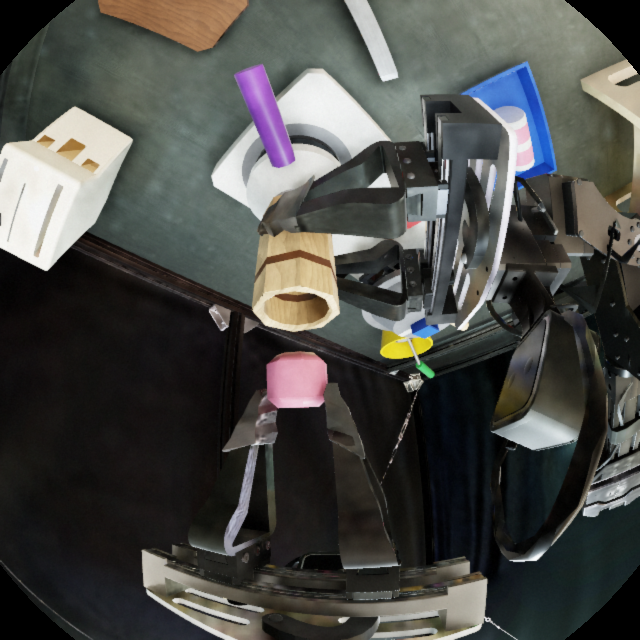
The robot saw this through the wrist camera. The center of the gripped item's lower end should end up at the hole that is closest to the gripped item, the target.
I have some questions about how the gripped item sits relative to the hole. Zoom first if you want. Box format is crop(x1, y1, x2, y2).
crop(220, 230, 420, 430)
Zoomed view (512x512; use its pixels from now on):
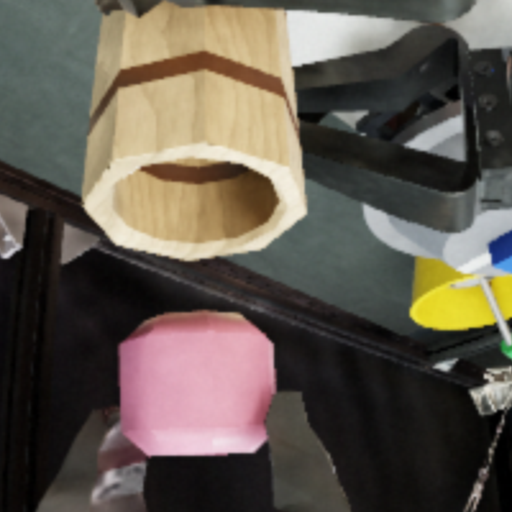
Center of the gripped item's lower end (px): [196, 321]
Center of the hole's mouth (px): [195, 210]
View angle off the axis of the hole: 59 deg
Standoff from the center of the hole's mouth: 22.6 mm
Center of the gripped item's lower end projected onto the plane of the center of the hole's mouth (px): [195, 217]

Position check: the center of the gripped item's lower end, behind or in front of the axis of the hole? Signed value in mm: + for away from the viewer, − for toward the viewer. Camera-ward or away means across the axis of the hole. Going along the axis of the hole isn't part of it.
2.9

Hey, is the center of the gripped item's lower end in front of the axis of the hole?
No

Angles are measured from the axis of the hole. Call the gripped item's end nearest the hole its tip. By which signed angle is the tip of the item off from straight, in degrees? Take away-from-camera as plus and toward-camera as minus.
-11°

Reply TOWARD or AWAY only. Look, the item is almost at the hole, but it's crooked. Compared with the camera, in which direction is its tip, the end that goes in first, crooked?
TOWARD

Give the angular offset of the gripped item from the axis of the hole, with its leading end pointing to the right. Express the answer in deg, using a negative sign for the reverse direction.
-1

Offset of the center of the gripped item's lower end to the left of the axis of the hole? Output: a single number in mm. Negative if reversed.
0.0
